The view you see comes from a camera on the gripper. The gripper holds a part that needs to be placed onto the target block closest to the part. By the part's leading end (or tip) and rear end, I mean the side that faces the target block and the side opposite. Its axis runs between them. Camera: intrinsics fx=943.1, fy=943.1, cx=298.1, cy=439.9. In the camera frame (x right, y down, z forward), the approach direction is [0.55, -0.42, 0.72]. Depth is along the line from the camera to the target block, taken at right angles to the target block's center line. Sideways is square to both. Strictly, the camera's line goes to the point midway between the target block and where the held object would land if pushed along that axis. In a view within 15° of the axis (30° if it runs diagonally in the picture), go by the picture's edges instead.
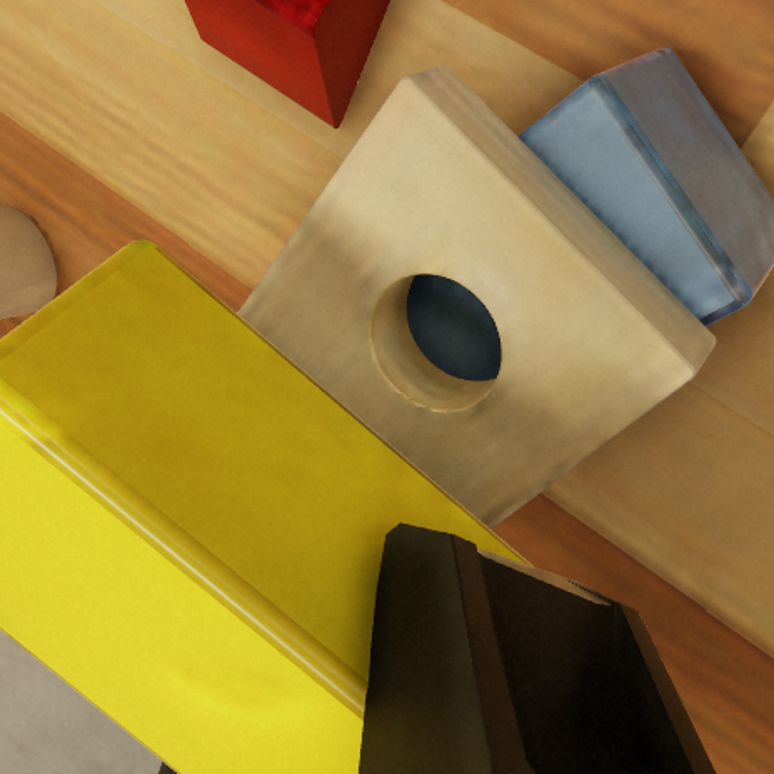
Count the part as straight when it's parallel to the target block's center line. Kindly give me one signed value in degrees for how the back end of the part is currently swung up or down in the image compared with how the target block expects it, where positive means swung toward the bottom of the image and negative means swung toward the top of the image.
+11°

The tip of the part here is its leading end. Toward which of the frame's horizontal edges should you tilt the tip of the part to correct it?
Toward the bottom edge

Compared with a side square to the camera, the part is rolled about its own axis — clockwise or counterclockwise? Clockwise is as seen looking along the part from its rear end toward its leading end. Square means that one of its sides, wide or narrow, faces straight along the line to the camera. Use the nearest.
clockwise

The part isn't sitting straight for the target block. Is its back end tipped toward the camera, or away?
Toward

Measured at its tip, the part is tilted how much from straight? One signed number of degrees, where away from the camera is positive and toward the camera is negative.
+3°

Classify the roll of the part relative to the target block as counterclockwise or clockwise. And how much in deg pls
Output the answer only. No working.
1° clockwise

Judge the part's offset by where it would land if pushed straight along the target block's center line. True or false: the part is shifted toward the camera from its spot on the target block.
False

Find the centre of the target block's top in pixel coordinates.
[428, 344]

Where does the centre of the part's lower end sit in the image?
[300, 489]

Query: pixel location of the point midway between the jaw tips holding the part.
[371, 645]

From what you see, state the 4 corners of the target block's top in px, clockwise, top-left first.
[402, 70], [703, 376], [449, 563], [225, 321]

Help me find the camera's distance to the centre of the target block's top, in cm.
11.4 cm

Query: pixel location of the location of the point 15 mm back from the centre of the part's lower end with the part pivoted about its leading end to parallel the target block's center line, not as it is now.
[219, 557]

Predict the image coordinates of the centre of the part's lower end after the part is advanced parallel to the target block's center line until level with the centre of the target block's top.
[385, 417]
